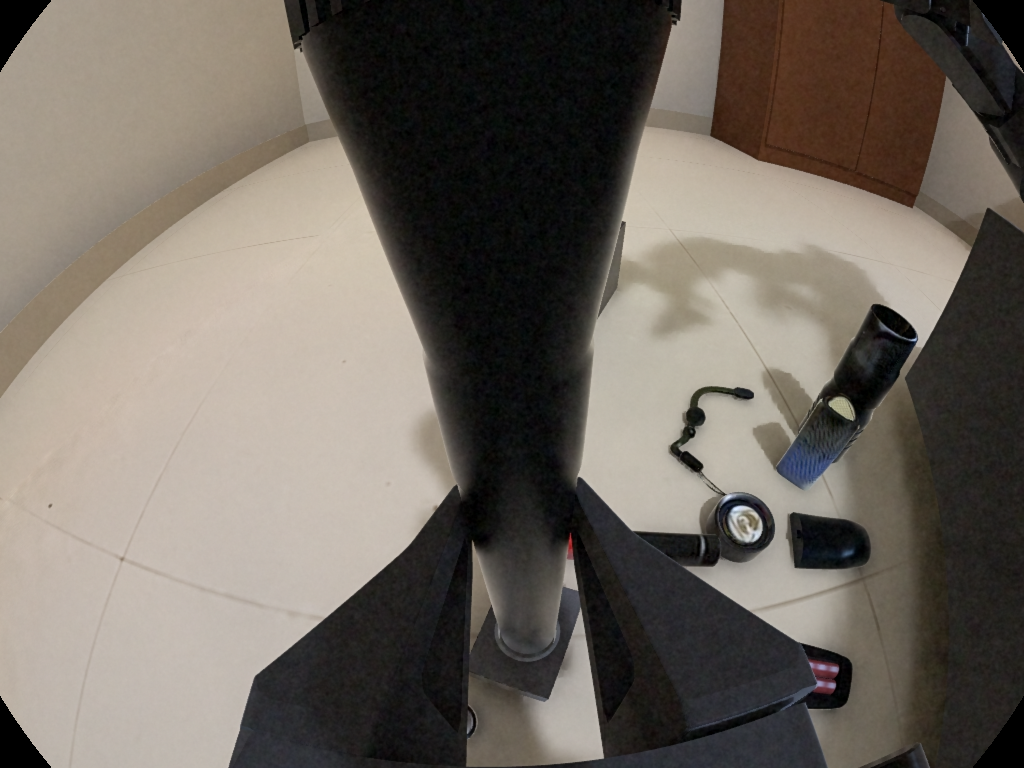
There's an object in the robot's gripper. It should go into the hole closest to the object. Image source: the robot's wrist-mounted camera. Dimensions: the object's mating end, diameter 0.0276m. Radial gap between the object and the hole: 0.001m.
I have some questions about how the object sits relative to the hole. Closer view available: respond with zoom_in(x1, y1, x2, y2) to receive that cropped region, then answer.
zoom_in(450, 520, 600, 670)
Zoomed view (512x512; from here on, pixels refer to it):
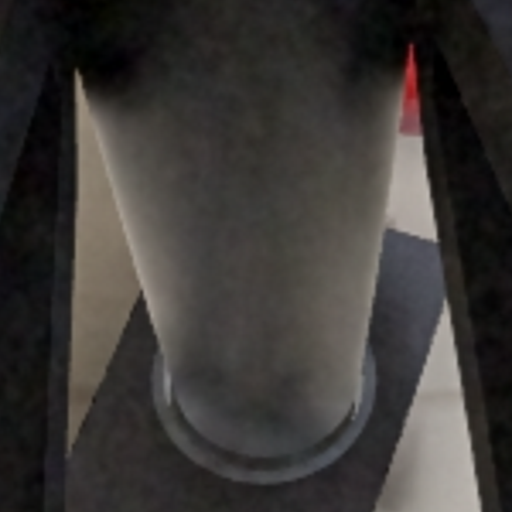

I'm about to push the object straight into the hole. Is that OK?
Not yet. Tilt the object's rear end 2° to the right and 3° toward the bottom of the picture, pivoting on its lower end. Then push it straight in.

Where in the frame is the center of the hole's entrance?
(264, 378)

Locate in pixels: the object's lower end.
(266, 370)

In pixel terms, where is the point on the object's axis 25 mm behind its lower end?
(262, 324)

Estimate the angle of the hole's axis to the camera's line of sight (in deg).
12

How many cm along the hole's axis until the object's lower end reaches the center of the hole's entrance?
Can't tell exactly from nearly end-on: probably 0.00 to 0.90 cm. A look from the side would help.

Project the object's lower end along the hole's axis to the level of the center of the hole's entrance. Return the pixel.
(265, 376)

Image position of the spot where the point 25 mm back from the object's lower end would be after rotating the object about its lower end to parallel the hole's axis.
(269, 332)

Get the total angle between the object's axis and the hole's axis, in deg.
3
